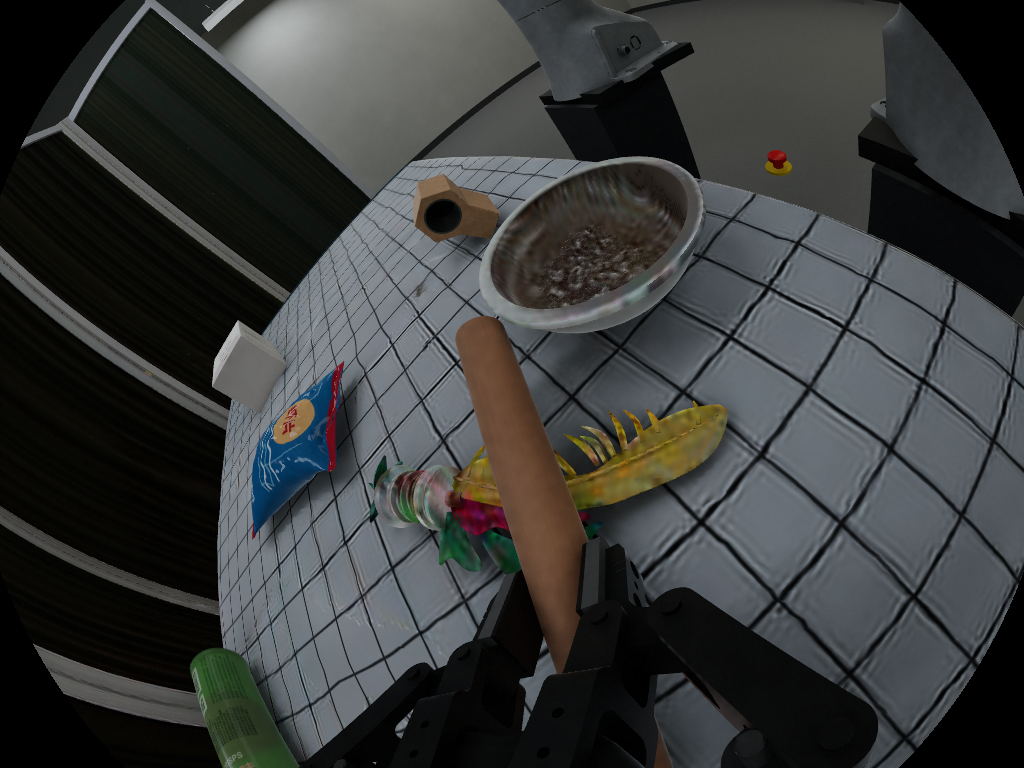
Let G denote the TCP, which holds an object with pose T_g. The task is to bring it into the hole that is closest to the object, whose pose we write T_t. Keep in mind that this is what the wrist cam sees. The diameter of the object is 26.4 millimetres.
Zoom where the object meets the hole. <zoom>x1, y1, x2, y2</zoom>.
<zoom>300, 90, 690, 480</zoom>
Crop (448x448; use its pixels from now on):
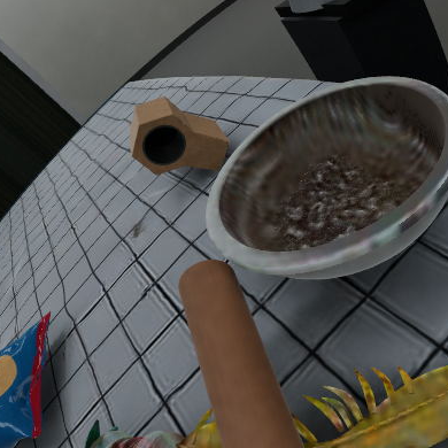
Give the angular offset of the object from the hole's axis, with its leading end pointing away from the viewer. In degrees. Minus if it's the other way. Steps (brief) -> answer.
If it were straight, the object would be seen about 39° from end-on
It's seen about 46° from end-on
Its back end leans 46 - 39 = 7° away from the viewer, so its leading end points toward the viewer
Answer: -7
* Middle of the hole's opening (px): (164, 145)
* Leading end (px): (206, 280)
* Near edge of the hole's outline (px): (158, 127)
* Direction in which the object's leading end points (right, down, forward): [-0.28, -0.77, 0.58]
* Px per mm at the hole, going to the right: 1.3
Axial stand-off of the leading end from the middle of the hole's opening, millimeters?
Unclear from this far: about 157 to 193 mm. A closer look would help.
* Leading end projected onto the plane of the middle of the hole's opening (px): (163, 145)
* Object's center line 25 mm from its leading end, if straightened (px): (218, 317)
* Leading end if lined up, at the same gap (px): (207, 280)
